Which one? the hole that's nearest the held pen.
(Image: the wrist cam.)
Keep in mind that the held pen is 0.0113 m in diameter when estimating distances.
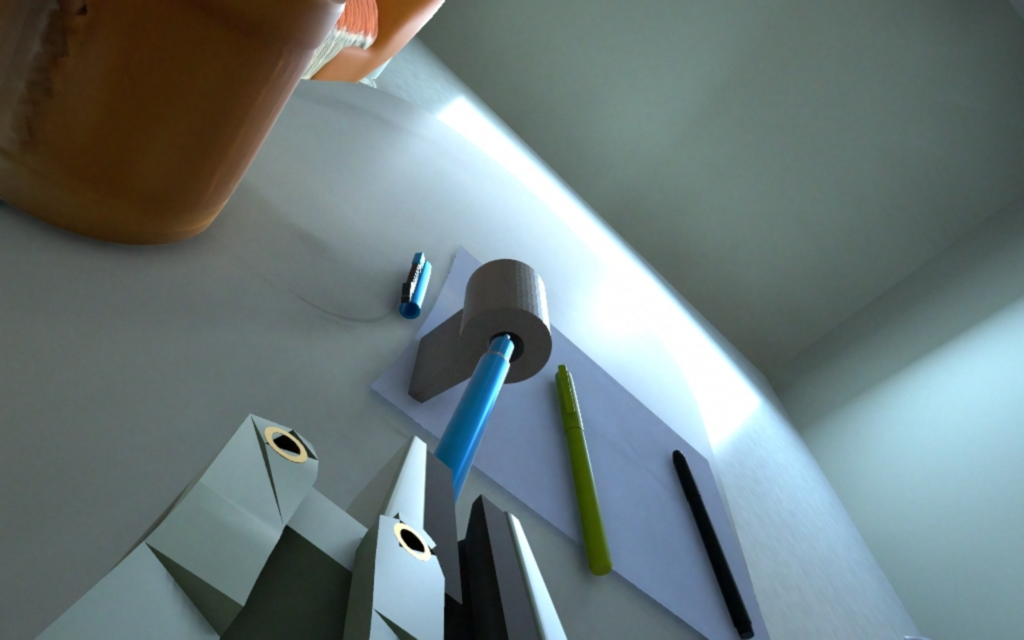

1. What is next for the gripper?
Swing the held pen's tail end 12° to the right and 6° further from the camera, pivoting on its leading end. Move the held pen 14 mm further from the camera. Then slide it straight in.
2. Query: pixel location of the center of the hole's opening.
[505, 347]
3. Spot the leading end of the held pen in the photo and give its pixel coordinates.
[507, 336]
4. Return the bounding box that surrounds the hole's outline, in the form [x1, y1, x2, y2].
[486, 331, 524, 362]
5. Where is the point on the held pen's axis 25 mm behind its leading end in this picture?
[493, 366]
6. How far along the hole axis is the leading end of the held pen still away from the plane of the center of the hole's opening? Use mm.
13 mm
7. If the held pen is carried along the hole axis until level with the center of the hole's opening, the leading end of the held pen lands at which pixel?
[507, 319]
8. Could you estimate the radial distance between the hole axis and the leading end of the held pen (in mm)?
14
